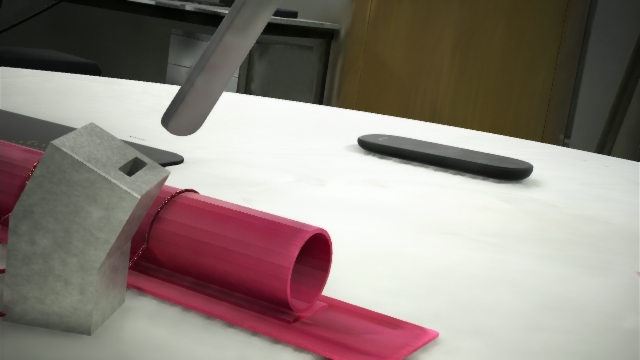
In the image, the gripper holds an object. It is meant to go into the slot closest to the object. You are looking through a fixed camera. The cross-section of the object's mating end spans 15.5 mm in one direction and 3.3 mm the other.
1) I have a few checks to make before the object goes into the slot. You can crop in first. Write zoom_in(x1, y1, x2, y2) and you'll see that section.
zoom_in(80, 0, 360, 280)
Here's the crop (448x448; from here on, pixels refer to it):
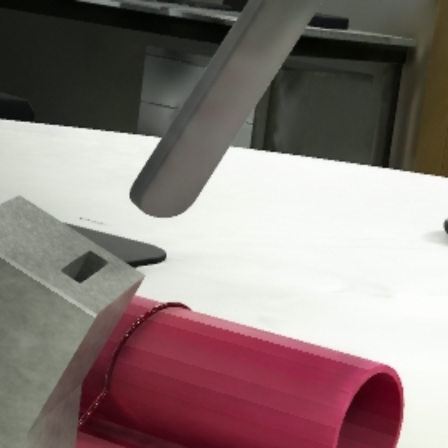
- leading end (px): [151, 212]
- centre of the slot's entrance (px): [85, 266]
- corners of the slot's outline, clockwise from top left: [59, 270], [89, 250], [109, 262], [80, 283]
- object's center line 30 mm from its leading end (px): [247, 65]
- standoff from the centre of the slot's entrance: 15.5 mm
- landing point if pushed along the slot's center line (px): [108, 286]
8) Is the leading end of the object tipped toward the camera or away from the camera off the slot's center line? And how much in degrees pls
toward, 0.4°
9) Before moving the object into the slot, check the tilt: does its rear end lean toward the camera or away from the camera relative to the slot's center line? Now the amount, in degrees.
away, 0.4°
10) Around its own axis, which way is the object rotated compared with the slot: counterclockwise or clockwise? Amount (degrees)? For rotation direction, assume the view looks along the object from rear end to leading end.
clockwise, 24.6°
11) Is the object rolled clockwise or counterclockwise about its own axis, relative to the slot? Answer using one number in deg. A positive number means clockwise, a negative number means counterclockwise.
24.6
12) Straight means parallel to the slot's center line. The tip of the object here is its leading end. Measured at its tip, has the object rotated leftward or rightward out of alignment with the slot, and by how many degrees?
Leftward, 2.3°
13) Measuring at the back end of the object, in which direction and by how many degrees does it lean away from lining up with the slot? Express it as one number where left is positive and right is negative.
-2.3°
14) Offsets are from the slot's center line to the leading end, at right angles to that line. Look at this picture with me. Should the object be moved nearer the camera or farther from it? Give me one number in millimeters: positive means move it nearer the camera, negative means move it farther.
-2.9 mm
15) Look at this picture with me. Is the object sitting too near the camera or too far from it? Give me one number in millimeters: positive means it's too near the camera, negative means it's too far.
+2.9 mm
